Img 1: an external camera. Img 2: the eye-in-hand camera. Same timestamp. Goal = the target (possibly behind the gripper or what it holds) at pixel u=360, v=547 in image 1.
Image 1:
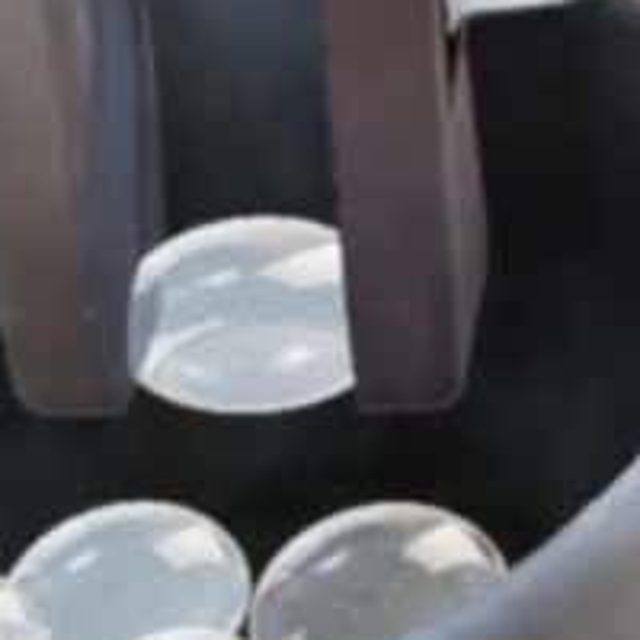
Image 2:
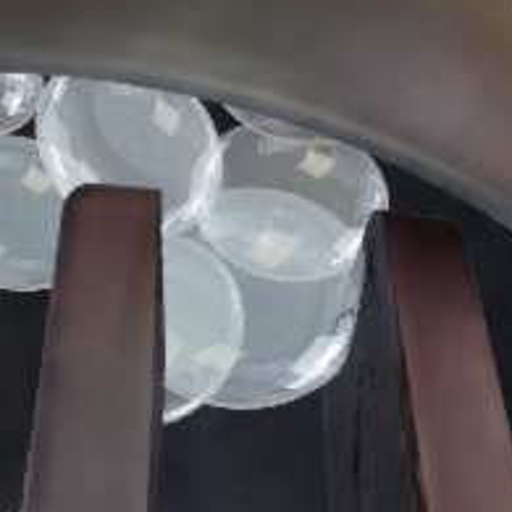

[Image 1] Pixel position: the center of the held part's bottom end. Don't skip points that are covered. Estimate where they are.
[262, 363]
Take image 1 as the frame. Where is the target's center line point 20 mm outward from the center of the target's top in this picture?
[288, 317]
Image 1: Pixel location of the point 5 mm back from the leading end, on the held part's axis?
[255, 295]
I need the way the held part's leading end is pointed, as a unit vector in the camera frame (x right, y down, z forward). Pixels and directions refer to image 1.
[0.03, 0.84, 0.53]
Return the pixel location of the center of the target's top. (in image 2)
[300, 101]
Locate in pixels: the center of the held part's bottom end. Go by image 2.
[244, 265]
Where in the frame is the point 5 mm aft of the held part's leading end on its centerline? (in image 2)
[246, 314]
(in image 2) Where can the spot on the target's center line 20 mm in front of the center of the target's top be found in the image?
[272, 292]
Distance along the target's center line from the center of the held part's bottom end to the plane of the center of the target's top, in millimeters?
17.3 mm
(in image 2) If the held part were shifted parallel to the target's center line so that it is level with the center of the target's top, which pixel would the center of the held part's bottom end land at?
[271, 102]
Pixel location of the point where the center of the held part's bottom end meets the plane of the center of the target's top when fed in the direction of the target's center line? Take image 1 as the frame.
[326, 560]
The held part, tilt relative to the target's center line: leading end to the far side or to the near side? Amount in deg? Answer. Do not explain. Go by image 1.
6° to the near side
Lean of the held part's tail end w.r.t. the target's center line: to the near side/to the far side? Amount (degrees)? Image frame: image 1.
6° to the far side
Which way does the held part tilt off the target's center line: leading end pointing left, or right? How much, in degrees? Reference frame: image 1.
11° left
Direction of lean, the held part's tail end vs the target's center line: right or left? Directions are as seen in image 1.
Right
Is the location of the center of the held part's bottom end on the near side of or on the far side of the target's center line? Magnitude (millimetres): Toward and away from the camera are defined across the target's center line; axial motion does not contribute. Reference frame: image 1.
0.2 mm to the near side
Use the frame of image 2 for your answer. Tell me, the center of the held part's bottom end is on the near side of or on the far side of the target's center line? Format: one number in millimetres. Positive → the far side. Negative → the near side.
0.8
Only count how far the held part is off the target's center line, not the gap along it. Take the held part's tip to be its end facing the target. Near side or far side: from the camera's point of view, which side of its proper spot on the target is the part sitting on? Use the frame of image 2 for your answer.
Far side
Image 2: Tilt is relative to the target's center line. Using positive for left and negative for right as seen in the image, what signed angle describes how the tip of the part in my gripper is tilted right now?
9°
